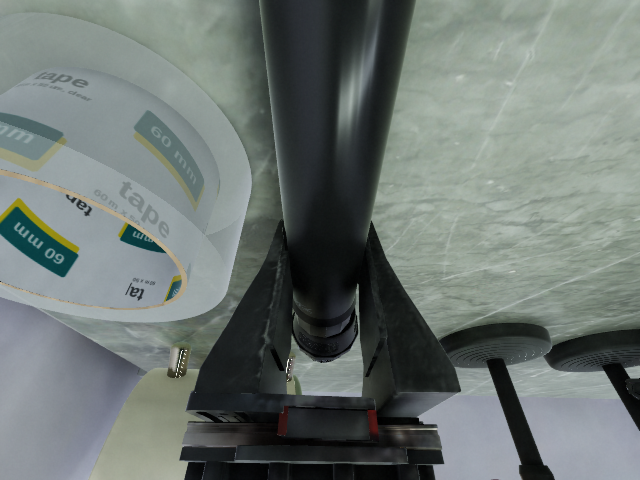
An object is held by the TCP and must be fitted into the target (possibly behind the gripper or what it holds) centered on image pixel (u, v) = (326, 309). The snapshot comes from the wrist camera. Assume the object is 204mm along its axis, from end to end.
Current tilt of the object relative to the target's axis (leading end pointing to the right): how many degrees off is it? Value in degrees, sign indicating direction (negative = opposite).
0

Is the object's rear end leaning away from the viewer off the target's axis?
No

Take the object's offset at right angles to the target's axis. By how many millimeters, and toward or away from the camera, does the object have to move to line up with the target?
2 mm away from the camera.

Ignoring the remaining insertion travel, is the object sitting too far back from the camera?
No.
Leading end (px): (322, 309)
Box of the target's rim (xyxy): [297, 284, 354, 338]
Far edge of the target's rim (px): (327, 284)
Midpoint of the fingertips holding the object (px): (325, 235)
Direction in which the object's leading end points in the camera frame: [-0.01, 0.62, 0.78]
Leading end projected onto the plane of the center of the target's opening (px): (322, 312)
